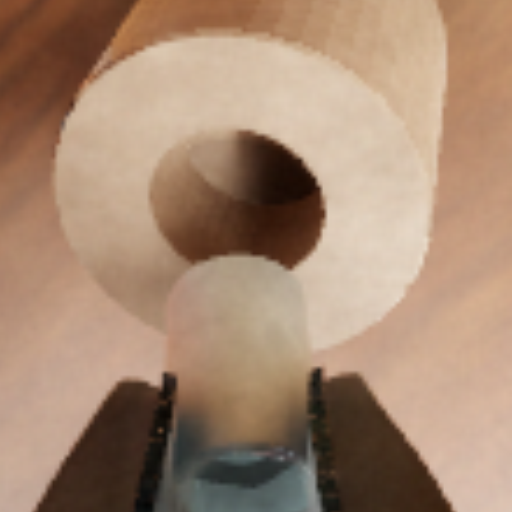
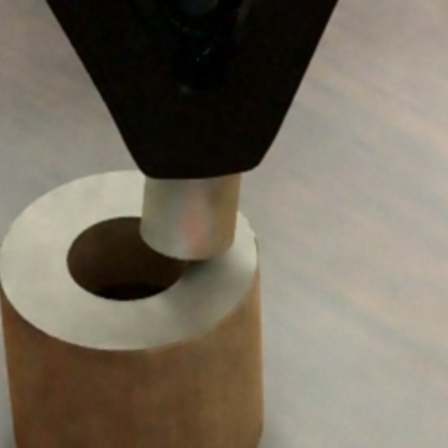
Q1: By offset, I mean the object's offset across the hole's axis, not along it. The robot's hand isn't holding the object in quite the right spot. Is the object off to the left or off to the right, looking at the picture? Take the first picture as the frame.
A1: It's off to the right.
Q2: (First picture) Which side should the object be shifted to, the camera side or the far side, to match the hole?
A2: The camera side, 7.5 mm.
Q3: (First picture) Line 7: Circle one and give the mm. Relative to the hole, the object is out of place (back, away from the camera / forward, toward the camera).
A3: Back, away from the camera, 7.5 mm
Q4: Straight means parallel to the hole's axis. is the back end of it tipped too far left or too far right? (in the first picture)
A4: right
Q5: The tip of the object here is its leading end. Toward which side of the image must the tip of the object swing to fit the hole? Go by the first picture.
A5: Right
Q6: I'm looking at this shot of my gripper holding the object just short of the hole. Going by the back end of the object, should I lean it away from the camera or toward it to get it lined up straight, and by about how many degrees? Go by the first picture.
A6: Toward the camera, 3°
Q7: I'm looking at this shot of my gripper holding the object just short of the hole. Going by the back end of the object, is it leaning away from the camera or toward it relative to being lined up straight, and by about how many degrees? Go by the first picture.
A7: Away from the camera, 3°
